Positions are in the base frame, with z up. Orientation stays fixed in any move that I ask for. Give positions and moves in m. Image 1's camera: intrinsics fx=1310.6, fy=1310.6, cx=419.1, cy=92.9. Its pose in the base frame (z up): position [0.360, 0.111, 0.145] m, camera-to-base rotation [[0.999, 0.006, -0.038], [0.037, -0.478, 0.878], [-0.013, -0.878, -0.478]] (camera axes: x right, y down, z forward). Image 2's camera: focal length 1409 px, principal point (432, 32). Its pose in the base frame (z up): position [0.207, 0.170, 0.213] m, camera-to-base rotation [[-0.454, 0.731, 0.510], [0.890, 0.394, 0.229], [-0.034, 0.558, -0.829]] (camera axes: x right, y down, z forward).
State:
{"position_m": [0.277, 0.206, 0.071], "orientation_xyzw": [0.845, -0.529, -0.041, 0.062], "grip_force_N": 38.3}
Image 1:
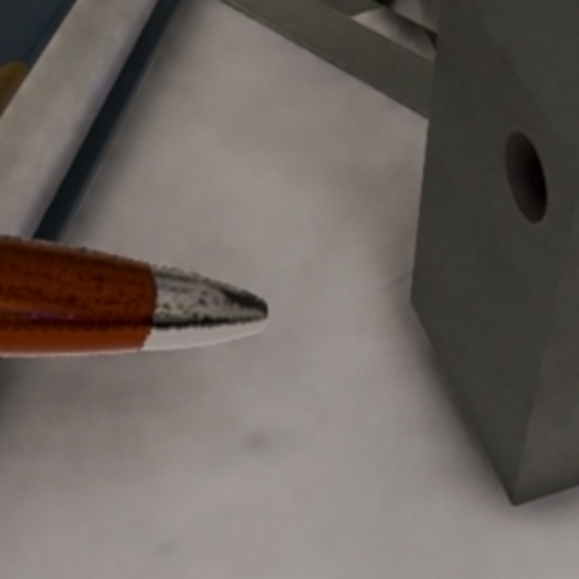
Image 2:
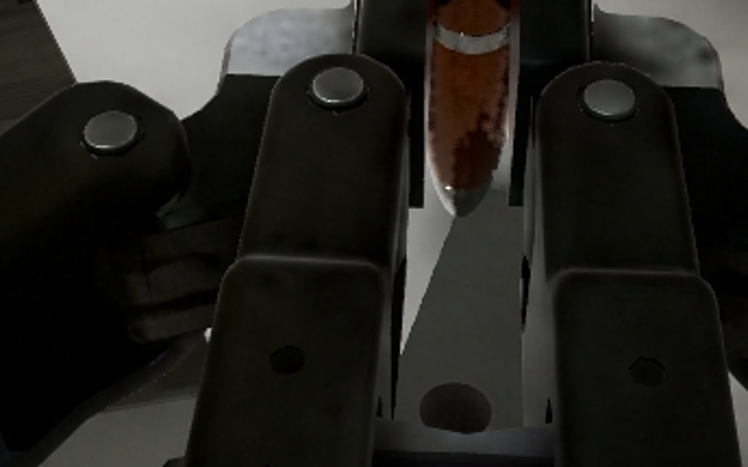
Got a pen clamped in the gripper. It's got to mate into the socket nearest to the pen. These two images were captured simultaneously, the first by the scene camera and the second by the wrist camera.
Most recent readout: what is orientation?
[0.845, -0.529, -0.041, 0.062]
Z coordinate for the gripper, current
0.071 m
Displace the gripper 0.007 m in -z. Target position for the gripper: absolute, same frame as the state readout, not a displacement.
[0.277, 0.206, 0.064]
